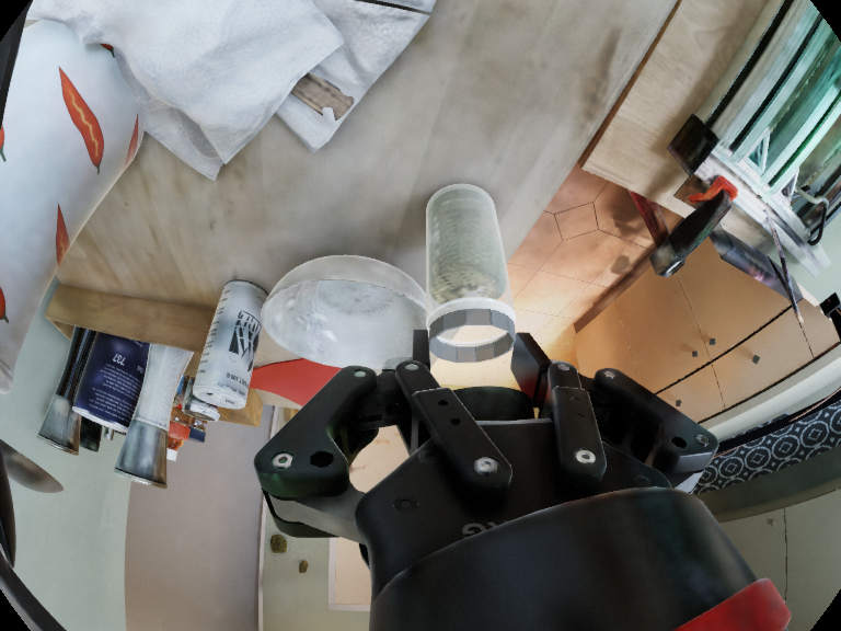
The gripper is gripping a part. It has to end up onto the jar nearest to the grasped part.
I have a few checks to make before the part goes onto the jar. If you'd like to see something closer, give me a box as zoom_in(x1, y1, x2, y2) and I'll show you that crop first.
zoom_in(340, 260, 570, 490)
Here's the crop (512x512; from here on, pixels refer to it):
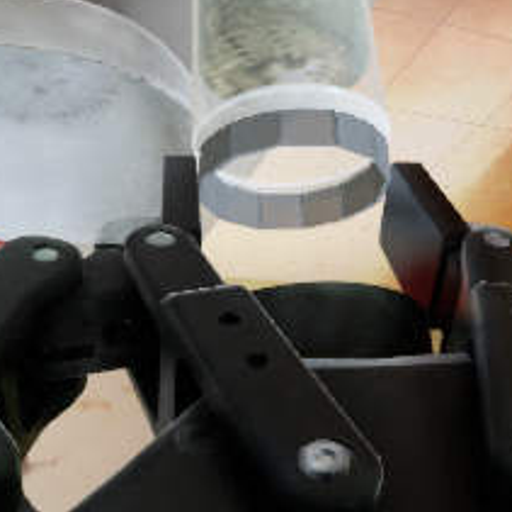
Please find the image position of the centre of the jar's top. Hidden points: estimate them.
(294,191)
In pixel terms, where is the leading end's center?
(304,338)
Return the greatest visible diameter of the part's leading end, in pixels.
250 px
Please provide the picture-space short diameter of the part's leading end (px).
100 px
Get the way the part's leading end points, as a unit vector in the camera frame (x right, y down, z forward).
[0.01, -0.77, 0.63]
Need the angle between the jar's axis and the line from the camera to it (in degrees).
63 deg
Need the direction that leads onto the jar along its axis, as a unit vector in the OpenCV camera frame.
[0.00, -0.85, 0.53]
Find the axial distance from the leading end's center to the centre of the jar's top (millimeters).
36.3 mm
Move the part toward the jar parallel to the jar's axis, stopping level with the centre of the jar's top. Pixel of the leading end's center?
(293,178)
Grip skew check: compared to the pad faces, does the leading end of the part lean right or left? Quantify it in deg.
Hard to tell from this view: probably between 23 deg left and 7 deg right. A closer look or another angle would help.
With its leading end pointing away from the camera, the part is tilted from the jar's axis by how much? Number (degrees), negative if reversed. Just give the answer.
7
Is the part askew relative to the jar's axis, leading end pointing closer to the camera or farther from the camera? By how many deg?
farther, 7 deg
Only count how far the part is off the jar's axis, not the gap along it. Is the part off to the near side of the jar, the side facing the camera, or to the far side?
near
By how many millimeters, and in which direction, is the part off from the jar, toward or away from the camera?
6.4 mm toward the camera
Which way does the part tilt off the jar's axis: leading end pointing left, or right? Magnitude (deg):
left, 1 deg
